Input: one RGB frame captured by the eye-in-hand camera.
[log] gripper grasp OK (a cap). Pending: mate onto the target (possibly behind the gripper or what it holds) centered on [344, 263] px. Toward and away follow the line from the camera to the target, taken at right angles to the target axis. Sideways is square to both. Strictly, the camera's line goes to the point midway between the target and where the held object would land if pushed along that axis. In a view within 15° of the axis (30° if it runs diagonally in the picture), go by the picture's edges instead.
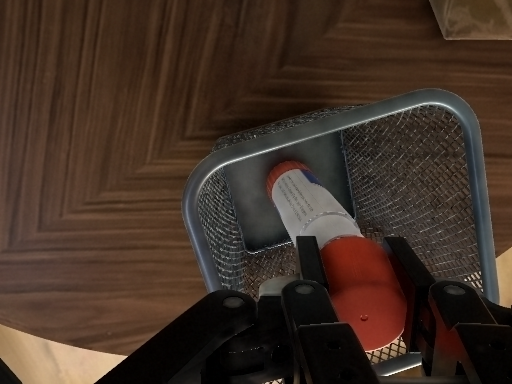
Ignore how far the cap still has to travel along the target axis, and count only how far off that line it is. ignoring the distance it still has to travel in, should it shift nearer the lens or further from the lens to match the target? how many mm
further from the lens, 1.5 mm

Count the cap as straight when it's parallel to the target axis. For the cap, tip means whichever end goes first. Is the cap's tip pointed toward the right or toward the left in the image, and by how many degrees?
Toward the right, 11°

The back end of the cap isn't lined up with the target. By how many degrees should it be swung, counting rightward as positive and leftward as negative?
+11°
